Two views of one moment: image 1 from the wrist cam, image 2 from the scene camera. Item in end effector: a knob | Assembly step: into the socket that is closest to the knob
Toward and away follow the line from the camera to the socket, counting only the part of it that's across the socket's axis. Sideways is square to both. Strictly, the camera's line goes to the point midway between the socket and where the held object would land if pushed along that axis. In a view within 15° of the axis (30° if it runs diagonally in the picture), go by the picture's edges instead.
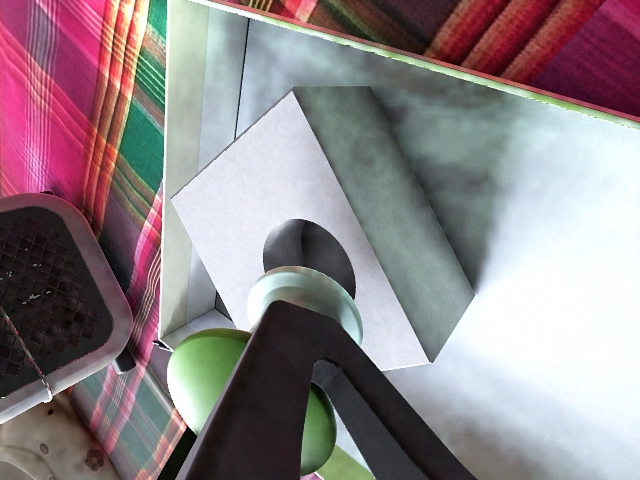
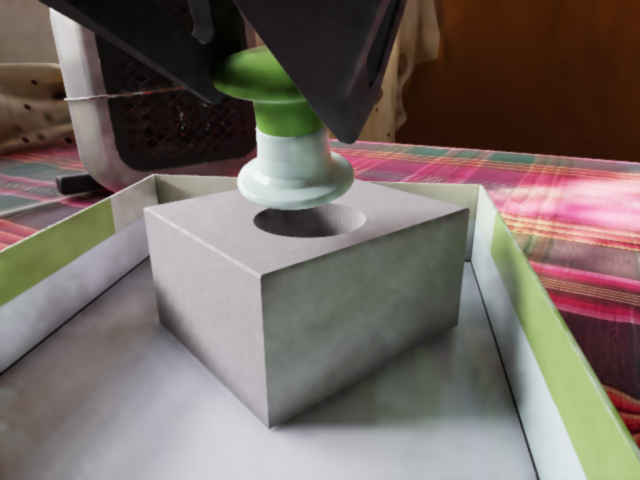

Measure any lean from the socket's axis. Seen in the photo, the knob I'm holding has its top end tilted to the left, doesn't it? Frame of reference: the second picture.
Yes
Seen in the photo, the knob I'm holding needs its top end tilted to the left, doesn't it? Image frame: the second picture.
No
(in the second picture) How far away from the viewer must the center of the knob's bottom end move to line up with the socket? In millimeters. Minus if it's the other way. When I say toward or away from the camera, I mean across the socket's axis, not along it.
10
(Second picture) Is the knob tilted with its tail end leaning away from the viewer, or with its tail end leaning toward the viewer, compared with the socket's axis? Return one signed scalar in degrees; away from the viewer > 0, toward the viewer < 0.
-15
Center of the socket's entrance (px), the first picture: [305, 273]
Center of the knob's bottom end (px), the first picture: [304, 318]
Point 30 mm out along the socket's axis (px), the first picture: [229, 321]
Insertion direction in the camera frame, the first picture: [0.56, -0.30, 0.77]
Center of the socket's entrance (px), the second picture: [309, 218]
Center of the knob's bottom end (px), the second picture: [296, 180]
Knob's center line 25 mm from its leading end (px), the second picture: [288, 87]
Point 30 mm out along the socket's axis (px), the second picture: [307, 114]
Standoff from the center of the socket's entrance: 14 mm
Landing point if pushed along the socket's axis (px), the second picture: [297, 229]
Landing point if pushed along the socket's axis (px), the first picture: [334, 296]
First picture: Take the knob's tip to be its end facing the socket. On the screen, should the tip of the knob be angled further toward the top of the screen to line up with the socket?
No
